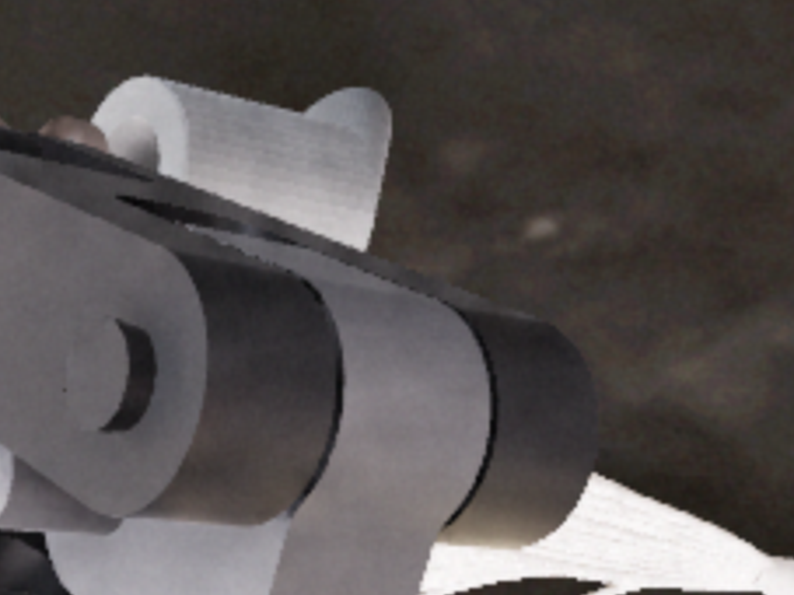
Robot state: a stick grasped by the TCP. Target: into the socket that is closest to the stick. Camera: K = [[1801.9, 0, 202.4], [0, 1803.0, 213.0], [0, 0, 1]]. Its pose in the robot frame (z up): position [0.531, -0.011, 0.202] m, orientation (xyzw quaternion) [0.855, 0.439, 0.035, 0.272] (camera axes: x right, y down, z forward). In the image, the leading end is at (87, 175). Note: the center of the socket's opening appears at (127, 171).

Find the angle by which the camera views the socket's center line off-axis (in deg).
57 deg
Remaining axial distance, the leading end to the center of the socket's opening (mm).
5.7 mm
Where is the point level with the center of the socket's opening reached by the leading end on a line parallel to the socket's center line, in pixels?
(130, 184)
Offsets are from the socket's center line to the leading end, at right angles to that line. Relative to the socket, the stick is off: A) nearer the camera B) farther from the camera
A
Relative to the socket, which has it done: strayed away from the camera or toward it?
toward
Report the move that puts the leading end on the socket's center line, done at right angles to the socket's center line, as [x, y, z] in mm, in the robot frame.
[-1.0, 0.0, -1.4]
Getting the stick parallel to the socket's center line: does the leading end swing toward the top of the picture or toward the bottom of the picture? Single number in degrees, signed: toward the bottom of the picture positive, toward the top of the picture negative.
-1
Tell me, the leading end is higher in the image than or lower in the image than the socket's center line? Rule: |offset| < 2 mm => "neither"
neither
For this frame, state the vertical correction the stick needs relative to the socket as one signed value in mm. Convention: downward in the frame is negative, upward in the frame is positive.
+1.3 mm
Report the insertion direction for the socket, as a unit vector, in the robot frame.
[0.78, 0.29, -0.56]
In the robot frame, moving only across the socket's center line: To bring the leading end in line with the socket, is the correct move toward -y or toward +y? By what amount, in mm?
0.0 mm
